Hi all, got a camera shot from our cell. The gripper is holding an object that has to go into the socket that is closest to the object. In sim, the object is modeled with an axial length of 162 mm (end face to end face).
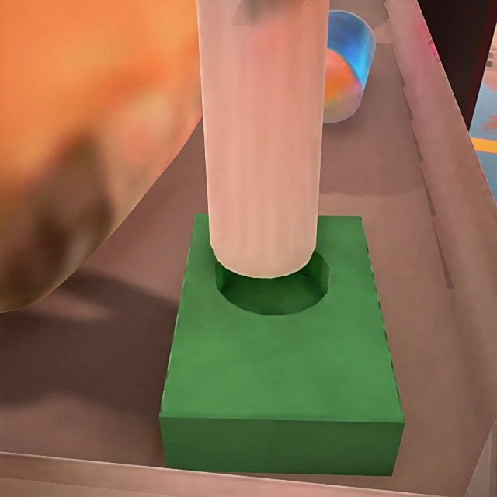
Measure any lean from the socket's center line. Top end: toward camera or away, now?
away
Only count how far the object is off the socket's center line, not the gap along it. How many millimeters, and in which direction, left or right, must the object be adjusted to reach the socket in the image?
3.1 mm, right
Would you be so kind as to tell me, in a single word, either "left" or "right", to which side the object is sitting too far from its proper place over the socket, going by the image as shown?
left
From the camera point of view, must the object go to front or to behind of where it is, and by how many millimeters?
To front, 10.3 mm
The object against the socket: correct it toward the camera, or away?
toward the camera
